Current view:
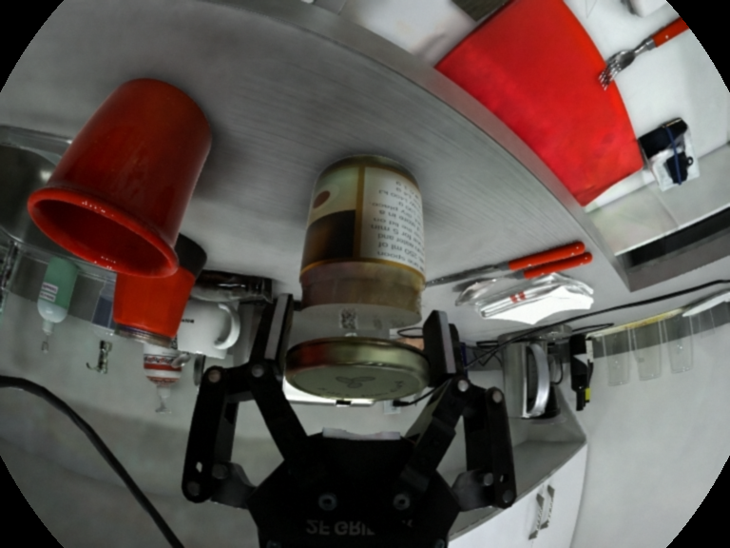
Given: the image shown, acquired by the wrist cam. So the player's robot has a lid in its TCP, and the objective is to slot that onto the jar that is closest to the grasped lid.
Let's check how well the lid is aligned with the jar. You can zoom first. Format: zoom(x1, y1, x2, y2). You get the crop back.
zoom(220, 240, 470, 490)
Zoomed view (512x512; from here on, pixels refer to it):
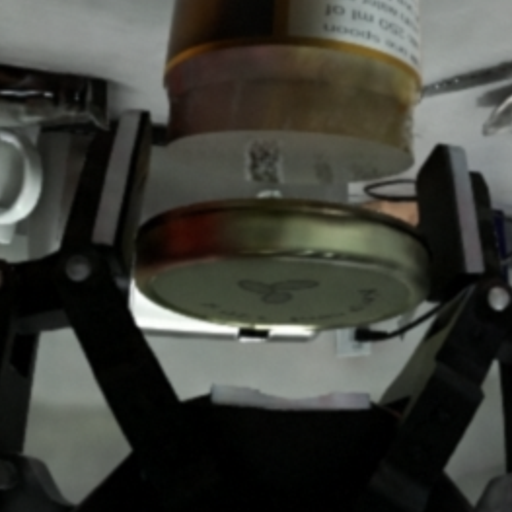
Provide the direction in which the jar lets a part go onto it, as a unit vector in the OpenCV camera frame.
[0.04, -0.93, 0.36]
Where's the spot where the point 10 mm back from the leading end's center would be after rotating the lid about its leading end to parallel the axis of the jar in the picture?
[280, 297]
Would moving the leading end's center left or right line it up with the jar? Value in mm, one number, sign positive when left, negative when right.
-0.6
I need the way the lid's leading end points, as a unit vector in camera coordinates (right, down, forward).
[0.02, -0.79, 0.62]
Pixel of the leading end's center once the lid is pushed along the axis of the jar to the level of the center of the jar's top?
[287, 159]
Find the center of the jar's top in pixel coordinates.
[289, 162]
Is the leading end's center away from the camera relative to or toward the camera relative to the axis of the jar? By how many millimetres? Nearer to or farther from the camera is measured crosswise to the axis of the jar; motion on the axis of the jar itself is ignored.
Can't tell exactly from this view: somewhere between 14.0 mm toward and 2.0 mm toward. A closer look or another angle would help.
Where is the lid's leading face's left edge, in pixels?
[137, 250]
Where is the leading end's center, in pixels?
[282, 259]
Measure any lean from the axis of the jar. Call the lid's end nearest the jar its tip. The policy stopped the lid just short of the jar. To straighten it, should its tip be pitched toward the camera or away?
Its tip should be pitched toward the camera.
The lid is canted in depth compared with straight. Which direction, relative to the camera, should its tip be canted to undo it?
Toward the camera
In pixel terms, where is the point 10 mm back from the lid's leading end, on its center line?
[281, 296]
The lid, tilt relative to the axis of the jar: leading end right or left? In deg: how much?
1° left
